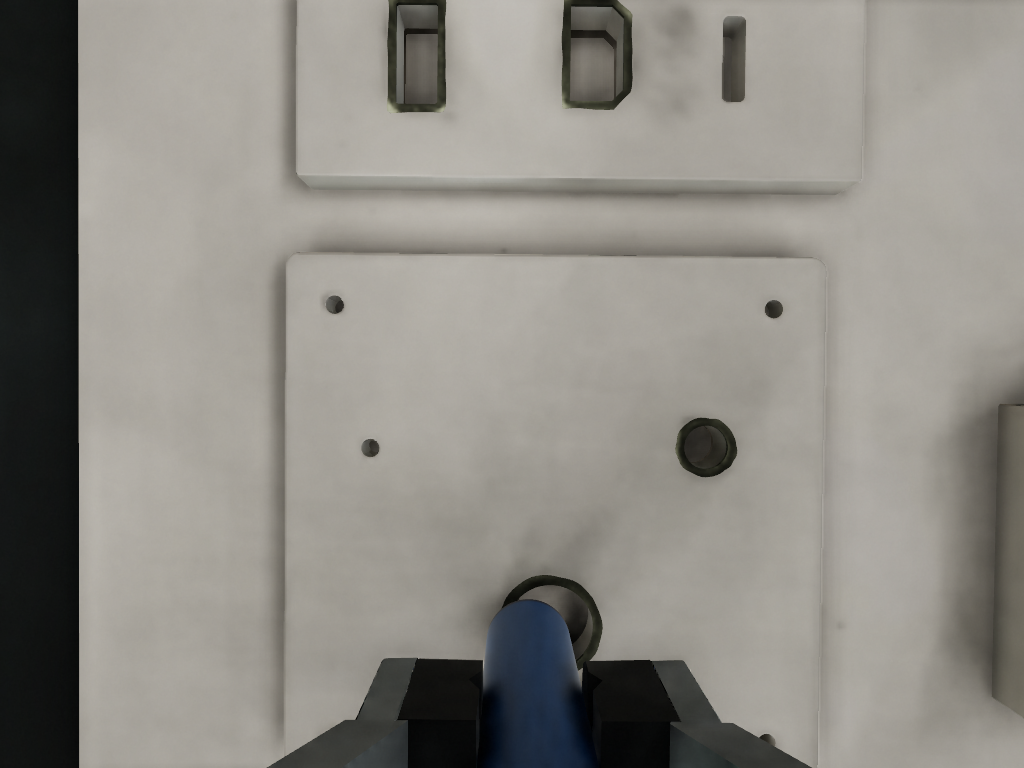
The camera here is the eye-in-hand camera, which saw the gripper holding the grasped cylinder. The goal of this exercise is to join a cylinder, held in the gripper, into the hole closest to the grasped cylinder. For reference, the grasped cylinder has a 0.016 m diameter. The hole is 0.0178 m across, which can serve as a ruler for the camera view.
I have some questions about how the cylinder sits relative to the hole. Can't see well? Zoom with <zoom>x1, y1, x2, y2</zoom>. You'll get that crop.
<zoom>390, 458, 700, 768</zoom>
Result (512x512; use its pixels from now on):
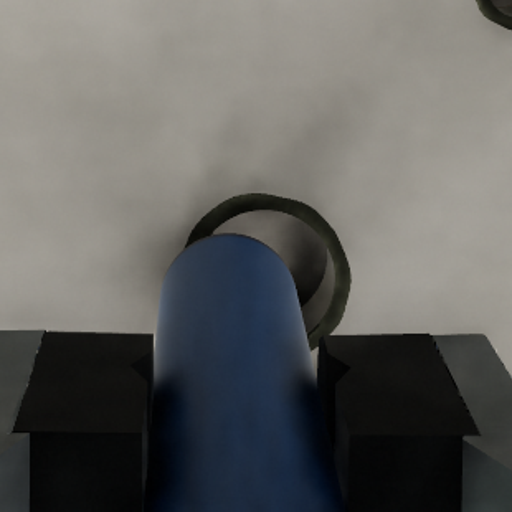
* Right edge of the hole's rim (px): (335, 273)
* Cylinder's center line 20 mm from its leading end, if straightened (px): (234, 398)
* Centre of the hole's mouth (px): (264, 281)
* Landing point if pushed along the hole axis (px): (226, 270)
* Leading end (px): (228, 299)
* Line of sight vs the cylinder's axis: 25°
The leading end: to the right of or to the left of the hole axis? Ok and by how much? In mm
4.6 mm left
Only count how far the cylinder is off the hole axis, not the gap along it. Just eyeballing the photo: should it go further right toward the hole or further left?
It should go further right.
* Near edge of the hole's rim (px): (256, 209)
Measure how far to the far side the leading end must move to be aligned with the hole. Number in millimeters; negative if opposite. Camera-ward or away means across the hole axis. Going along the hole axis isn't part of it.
1.9
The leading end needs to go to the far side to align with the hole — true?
Yes
